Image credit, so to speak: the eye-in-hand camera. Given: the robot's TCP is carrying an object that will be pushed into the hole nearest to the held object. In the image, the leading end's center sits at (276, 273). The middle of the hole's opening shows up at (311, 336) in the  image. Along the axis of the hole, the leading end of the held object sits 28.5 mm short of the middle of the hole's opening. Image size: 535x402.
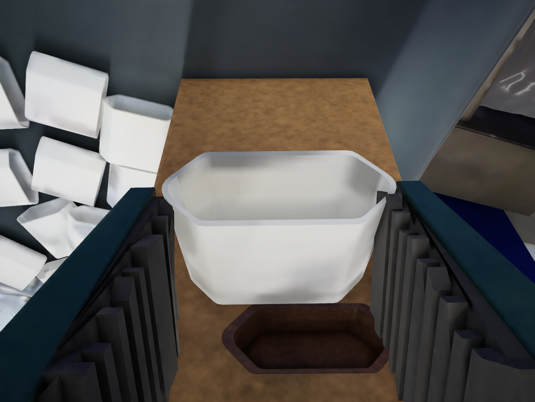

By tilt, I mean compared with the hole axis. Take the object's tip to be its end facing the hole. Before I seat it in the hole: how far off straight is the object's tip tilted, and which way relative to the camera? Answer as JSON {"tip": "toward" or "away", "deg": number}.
{"tip": "away", "deg": 14.3}
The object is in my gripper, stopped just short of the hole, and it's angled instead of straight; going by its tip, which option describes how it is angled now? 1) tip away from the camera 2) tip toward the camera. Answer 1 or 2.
1
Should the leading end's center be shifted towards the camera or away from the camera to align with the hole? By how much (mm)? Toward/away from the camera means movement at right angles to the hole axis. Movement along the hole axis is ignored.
4 mm away
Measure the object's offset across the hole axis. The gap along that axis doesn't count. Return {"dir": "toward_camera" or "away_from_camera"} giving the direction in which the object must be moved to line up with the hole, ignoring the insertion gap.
{"dir": "away_from_camera"}
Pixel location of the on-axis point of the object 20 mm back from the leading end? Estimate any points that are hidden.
(278, 224)
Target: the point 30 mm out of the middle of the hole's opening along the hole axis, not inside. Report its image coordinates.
(320, 257)
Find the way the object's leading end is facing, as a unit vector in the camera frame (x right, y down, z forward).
[0.00, 0.55, 0.84]
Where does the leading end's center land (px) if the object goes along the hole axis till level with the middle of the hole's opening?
(275, 348)
